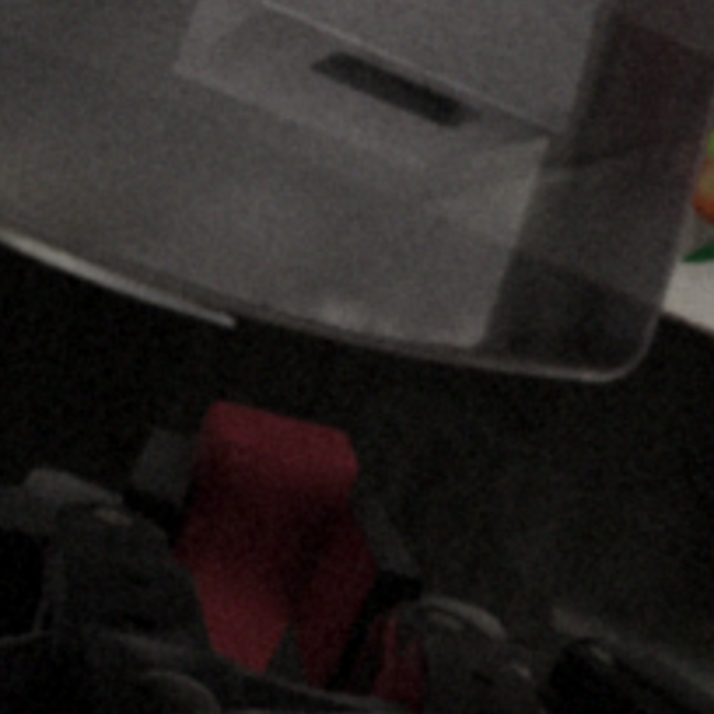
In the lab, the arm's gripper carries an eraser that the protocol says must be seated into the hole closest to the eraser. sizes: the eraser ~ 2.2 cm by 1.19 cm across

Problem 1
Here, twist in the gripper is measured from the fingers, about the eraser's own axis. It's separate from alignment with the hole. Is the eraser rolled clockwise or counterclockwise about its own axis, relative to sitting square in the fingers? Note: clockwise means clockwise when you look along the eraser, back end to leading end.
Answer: Clockwise
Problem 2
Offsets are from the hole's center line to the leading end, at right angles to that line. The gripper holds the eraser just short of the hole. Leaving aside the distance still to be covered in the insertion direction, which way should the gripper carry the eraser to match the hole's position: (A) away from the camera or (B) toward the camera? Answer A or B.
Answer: B
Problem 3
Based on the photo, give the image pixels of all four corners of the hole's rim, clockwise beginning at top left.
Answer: (305, 68), (339, 50), (492, 116), (449, 129)
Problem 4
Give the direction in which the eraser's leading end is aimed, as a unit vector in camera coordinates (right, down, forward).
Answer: [0.32, -0.92, -0.23]
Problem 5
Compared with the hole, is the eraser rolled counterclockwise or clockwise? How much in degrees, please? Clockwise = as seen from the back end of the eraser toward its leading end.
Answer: 2 degrees counterclockwise
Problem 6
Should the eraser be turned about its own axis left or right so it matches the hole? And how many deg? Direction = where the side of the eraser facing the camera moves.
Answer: 2 degrees right
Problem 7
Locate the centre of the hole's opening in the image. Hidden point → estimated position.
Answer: (397, 92)
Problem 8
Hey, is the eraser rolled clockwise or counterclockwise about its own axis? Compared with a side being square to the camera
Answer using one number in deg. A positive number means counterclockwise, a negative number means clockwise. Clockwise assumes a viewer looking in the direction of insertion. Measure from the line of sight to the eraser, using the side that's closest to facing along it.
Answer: -18
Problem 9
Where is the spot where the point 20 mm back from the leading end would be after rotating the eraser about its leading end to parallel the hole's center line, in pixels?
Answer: (241, 561)
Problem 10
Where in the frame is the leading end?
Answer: (287, 431)
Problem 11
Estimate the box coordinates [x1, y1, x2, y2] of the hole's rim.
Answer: [305, 50, 492, 129]
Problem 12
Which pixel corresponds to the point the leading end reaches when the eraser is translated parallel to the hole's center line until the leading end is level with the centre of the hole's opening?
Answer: (394, 106)
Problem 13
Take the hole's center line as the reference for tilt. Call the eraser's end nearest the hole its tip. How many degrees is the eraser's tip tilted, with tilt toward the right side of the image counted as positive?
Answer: 3°
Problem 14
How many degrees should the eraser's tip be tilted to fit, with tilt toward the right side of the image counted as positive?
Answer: -3°
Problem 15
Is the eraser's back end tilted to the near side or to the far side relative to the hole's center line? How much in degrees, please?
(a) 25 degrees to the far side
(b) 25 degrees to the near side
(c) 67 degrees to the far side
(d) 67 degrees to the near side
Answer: a
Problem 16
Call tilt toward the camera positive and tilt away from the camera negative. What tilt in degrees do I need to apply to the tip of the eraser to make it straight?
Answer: -25°
